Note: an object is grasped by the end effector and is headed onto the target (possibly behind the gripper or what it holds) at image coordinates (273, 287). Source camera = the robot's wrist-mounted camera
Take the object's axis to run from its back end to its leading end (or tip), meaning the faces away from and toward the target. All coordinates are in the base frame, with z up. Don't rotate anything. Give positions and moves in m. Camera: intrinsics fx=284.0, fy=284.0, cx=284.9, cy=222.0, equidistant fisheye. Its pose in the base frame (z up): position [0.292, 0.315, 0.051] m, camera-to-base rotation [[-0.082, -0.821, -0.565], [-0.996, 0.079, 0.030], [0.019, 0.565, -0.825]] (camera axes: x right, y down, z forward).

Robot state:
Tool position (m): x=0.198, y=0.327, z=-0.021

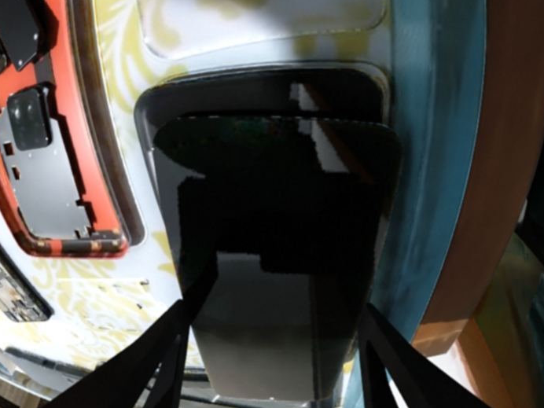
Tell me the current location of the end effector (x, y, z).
x=0.198, y=0.327, z=-0.021
